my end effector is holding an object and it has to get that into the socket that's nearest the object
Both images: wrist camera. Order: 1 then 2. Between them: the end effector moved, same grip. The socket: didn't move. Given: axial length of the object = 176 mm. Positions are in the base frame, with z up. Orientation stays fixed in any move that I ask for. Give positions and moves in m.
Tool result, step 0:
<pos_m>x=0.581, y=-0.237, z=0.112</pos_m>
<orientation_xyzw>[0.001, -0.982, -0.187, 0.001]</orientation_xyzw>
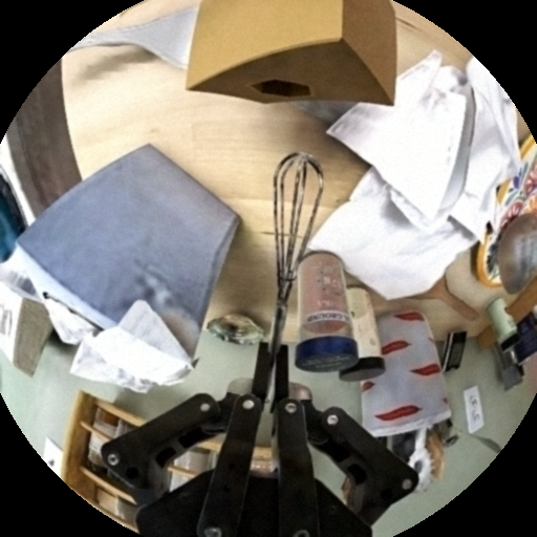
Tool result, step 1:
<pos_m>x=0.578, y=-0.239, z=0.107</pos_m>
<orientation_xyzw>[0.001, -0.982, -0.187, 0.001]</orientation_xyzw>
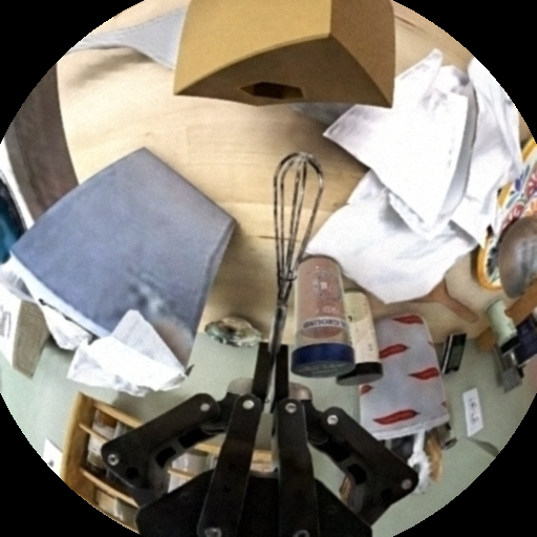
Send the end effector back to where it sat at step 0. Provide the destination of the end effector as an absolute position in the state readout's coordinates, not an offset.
x=0.581, y=-0.237, z=0.112
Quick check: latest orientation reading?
[0.001, -0.982, -0.187, 0.001]
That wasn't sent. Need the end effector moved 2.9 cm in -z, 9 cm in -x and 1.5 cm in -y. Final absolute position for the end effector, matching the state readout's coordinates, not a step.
x=0.488, y=-0.254, z=0.078
